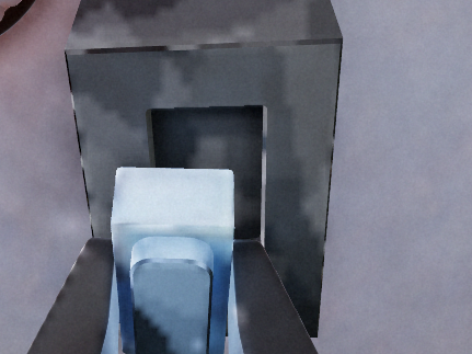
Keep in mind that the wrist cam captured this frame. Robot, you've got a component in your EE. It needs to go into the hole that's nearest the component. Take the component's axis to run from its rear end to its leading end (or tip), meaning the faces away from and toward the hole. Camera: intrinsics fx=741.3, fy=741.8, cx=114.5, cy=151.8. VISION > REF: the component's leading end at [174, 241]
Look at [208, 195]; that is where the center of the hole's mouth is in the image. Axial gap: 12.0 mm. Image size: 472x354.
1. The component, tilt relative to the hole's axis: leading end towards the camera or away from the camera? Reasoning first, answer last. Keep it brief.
Leading end at [174, 241]
10 mm back along its center line: [172, 296]
If it were straight, that would be at [172, 289]
The difference has a component of 7.4 px away from the camera
At about 5.03 px/mm, that's 7.4 / 5.03 = 1.5 mm
Its rear end leans asin(1.5 / 10) = 9° that way, so its leading end points towards the camera
Answer: Towards
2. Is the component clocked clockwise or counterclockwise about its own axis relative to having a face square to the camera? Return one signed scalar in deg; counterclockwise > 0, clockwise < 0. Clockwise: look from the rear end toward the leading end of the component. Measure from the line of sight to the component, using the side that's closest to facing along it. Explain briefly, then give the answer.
Across its leading end, its midline runs from [121, 240] to [228, 243]
Square to the camera, that would run from [121, 239] to [228, 244]
So it's rolled about 1° counterclockwise
Answer: +1
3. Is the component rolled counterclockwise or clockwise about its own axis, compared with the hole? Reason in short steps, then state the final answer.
Across its leading end, its midline runs from [121, 240] to [228, 243]
Matched to the hole, that would run from [122, 242] to [228, 241]
So it's rolled about 3° clockwise
Answer: Clockwise
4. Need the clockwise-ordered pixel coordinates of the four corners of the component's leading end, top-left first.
[116, 166], [233, 169], [223, 304], [126, 300]
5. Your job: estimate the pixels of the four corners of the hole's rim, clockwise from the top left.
[145, 108], [267, 105], [263, 270], [159, 270]
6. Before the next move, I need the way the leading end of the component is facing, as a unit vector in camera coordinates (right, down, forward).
[0.09, -0.69, 0.72]
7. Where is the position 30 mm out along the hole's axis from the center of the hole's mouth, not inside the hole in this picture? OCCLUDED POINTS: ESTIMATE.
[209, 337]
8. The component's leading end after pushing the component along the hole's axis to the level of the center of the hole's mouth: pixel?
[177, 193]
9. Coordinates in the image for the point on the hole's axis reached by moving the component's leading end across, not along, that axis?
[208, 244]
